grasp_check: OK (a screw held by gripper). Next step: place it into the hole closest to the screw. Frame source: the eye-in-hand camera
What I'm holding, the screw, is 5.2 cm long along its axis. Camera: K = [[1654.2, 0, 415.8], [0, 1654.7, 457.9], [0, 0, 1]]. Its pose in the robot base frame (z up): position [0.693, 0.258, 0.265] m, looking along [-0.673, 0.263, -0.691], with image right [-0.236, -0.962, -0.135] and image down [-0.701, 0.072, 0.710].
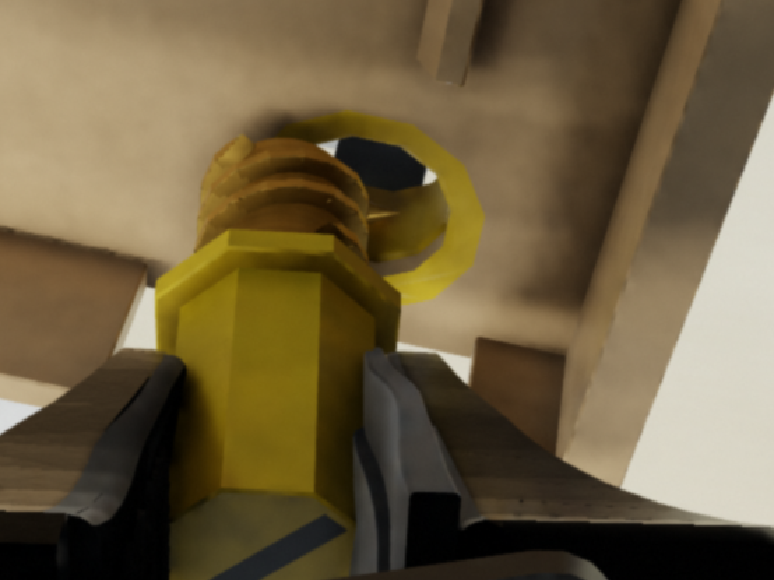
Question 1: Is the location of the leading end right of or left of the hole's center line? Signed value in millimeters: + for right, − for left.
-9
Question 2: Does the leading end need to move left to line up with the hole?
no
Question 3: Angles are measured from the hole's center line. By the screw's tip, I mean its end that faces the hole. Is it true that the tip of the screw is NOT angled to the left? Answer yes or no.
no
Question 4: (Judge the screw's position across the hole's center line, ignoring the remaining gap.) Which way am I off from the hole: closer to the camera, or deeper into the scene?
Closer to the camera.
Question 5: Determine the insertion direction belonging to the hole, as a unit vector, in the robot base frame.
[0.00, 0.00, -1.00]
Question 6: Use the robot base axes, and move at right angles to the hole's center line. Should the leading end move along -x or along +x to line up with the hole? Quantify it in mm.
-x, 7 mm
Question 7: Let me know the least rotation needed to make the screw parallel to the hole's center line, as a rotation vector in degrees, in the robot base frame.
[-8, 4, 0]
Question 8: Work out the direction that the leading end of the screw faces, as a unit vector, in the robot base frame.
[0.07, 0.14, -0.99]
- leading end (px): [285, 188]
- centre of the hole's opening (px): [362, 215]
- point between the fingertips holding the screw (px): [270, 461]
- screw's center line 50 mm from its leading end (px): [265, 543]
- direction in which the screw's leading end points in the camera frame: [-0.02, -0.74, 0.67]
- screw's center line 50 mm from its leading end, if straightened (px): [177, 525]
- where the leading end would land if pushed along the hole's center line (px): [291, 168]
